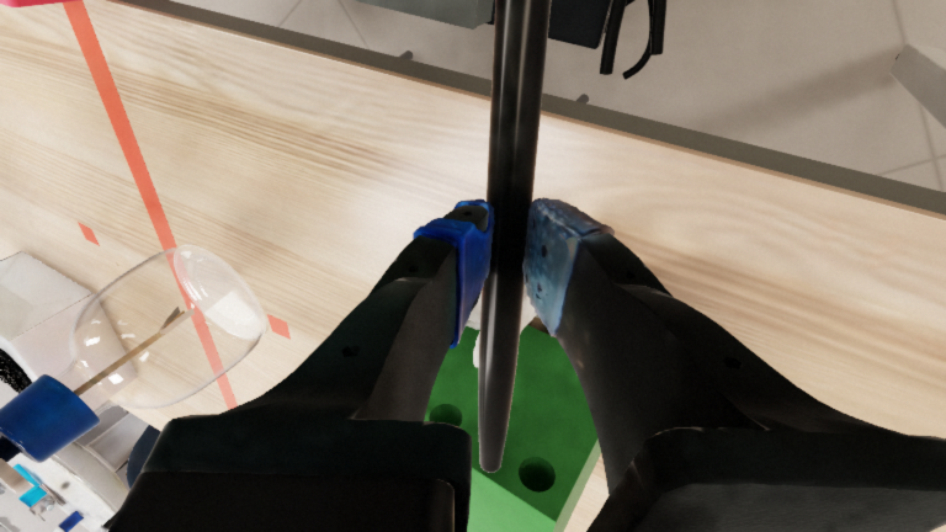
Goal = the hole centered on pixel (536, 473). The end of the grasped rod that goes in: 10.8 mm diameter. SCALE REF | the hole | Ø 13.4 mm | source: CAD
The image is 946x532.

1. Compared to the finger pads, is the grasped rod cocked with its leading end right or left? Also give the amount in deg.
0°
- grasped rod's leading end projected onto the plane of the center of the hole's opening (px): (488, 488)
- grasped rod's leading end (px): (490, 467)
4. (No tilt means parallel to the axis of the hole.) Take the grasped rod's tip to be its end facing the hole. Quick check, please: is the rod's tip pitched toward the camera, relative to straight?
Yes
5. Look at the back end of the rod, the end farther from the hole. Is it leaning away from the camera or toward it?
Away
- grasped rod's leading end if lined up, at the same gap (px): (541, 452)
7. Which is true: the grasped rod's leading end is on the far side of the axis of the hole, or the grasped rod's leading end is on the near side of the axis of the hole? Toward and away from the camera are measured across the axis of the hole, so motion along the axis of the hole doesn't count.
near side
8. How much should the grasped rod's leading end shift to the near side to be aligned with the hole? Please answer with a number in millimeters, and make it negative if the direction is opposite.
-9.5
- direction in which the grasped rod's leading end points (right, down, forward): [-0.03, 0.90, 0.43]
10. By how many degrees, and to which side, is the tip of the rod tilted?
2° to the right
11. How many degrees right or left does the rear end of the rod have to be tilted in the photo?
2° right.
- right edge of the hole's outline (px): (555, 478)
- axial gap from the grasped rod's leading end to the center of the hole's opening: 14.3 mm
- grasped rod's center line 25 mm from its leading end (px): (494, 409)
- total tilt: 12°
